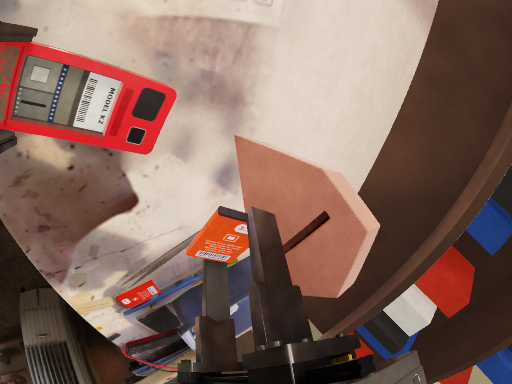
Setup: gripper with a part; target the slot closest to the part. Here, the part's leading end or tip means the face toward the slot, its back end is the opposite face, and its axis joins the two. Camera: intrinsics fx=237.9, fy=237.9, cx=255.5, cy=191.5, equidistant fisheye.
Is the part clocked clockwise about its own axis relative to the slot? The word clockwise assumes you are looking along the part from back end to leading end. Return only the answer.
Yes
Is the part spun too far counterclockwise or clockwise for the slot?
Clockwise
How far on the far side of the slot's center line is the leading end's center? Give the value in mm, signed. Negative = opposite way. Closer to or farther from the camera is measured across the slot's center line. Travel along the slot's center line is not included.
+22.3
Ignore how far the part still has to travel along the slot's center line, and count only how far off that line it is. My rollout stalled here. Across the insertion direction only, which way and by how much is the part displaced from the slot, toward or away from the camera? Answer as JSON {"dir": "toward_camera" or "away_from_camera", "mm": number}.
{"dir": "away_from_camera", "mm": 22.3}
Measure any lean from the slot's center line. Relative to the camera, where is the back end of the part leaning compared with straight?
Away from the camera
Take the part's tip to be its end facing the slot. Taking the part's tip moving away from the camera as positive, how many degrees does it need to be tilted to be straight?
12°
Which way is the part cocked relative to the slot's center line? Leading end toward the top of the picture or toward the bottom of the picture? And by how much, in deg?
20° down
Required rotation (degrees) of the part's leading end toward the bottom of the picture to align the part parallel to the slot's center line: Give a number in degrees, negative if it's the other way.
-20
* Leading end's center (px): (249, 244)
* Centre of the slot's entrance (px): (299, 237)
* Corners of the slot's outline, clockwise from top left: (272, 253), (325, 210), (330, 218), (276, 260)
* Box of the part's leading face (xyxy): [230, 219, 273, 263]
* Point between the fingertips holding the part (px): (234, 240)
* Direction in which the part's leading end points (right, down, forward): [0.83, 0.28, 0.49]
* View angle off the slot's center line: 33°
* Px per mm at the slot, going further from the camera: 1.3
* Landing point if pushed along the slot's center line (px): (273, 239)
